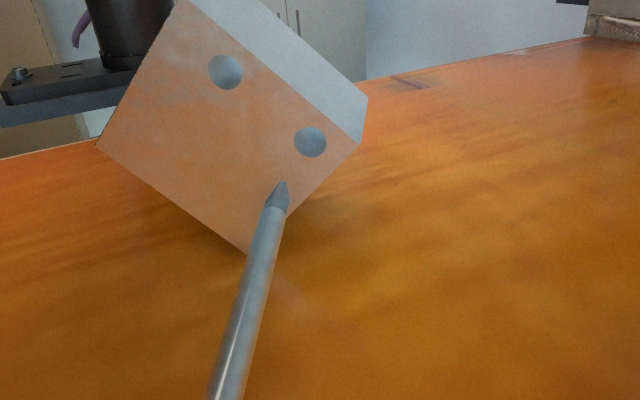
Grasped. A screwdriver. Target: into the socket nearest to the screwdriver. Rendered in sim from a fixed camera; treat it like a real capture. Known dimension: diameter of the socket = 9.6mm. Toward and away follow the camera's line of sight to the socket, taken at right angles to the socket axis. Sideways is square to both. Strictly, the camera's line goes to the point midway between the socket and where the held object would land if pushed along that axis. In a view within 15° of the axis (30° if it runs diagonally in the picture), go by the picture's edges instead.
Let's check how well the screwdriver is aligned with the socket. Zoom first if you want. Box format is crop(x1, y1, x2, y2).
crop(170, 100, 380, 310)
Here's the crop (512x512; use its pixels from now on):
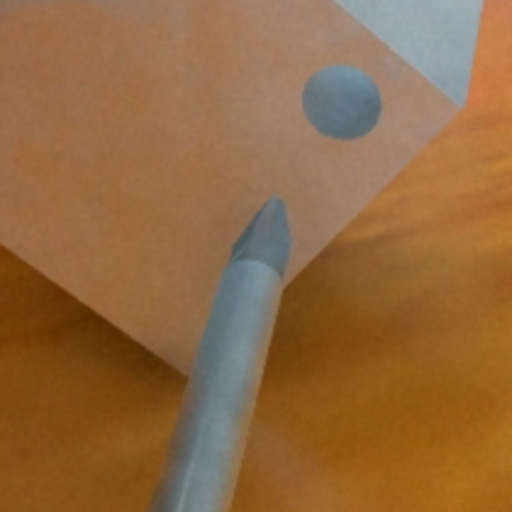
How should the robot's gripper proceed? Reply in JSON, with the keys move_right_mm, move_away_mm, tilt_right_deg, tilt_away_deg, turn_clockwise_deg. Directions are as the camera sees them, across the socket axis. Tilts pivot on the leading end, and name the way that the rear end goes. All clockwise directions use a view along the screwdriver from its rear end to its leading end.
{"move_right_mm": 2.4, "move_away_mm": -0.4, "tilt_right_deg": -5, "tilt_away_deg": -4, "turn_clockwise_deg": 0}
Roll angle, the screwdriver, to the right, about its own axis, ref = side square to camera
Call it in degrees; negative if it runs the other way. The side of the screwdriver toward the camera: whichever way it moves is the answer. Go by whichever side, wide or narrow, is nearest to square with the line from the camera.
23
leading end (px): [274, 200]
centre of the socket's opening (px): [341, 103]
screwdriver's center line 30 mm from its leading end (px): [212, 425]
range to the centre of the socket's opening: 12.9 cm
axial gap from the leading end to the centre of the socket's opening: 26 mm
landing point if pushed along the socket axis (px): [321, 97]
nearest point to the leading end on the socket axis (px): [298, 207]
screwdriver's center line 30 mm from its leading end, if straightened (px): [187, 392]
